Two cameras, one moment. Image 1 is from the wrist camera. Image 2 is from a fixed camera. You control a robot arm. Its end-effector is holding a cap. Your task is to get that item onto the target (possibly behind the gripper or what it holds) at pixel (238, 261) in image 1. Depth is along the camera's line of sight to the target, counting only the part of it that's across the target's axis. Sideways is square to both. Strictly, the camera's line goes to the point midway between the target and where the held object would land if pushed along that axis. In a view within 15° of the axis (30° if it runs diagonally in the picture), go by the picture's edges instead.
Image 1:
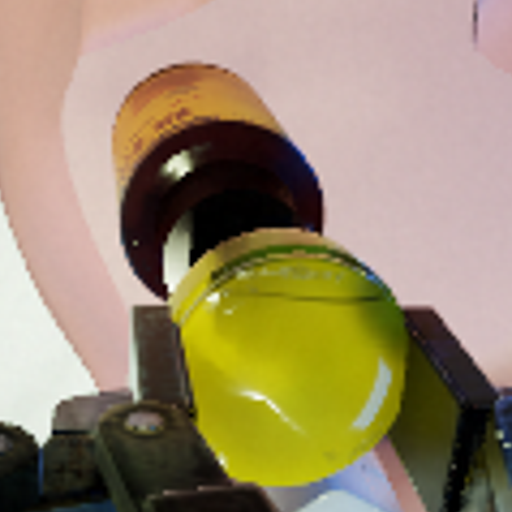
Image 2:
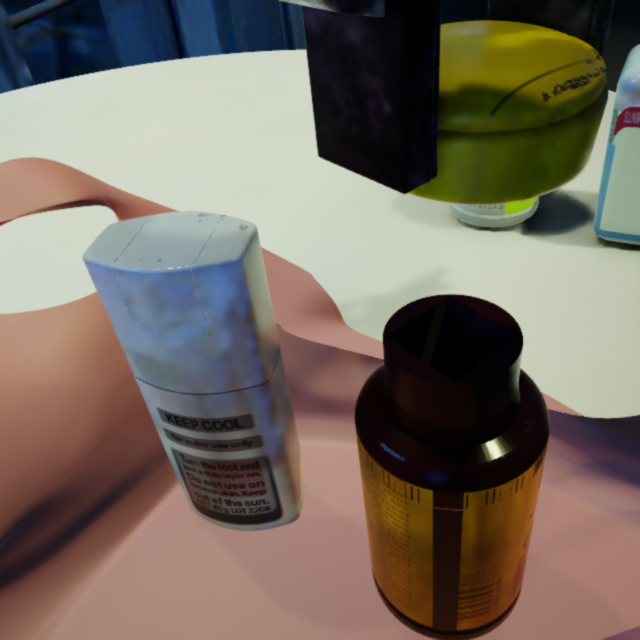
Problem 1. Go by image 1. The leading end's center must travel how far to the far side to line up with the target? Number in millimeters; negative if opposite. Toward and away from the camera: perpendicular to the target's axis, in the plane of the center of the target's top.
3

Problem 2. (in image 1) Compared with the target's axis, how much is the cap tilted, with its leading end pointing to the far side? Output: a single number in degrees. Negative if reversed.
3

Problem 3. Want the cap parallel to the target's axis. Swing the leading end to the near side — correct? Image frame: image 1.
yes

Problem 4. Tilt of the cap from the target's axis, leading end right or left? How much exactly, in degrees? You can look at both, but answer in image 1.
left, 3 degrees
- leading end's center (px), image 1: (275, 344)
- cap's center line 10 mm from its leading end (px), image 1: (287, 367)
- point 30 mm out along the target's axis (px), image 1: (260, 319)
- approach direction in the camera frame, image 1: [0.01, -0.34, 0.94]
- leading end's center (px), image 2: (472, 143)
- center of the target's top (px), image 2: (451, 335)
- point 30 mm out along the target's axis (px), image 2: (454, 222)
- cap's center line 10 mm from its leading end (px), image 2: (477, 88)
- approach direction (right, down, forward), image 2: [0.11, 0.77, 0.63]
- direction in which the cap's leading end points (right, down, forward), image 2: [0.08, 0.73, 0.68]
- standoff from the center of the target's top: 48 mm
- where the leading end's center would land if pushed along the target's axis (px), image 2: (463, 341)
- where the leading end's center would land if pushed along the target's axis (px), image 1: (237, 246)

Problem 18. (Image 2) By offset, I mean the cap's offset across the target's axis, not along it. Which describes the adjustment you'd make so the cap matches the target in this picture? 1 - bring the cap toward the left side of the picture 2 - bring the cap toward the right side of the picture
1

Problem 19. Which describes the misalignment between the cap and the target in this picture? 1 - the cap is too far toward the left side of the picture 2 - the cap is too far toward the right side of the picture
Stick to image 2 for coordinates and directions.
2

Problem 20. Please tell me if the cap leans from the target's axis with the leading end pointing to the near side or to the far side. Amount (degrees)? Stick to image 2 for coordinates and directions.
far side, 3 degrees

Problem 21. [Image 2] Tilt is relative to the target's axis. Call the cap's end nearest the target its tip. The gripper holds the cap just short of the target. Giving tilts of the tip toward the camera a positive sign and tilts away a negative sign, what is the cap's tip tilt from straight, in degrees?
-3°

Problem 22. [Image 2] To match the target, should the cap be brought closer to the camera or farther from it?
Farther

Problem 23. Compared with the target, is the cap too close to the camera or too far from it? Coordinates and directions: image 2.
Too close
